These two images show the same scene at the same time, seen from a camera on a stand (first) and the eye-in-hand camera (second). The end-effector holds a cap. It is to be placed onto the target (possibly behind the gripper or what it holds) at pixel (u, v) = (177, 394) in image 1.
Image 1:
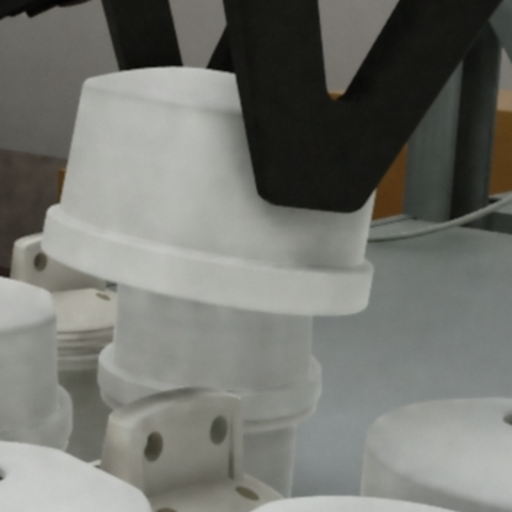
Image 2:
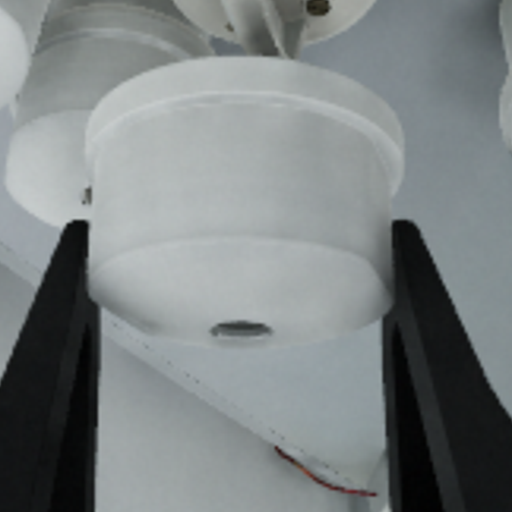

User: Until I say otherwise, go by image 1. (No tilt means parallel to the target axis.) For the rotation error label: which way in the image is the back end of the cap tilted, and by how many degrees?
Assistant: Right, 8°

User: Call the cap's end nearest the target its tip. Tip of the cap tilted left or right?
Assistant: Left

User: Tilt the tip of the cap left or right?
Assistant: Right

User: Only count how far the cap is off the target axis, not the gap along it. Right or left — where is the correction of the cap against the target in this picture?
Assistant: Left

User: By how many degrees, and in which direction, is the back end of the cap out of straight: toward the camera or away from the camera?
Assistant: 4°, away from the camera

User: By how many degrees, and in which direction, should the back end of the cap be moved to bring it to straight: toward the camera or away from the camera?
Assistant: 4°, toward the camera

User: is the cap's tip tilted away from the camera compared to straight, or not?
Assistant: no

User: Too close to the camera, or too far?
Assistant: Too close.
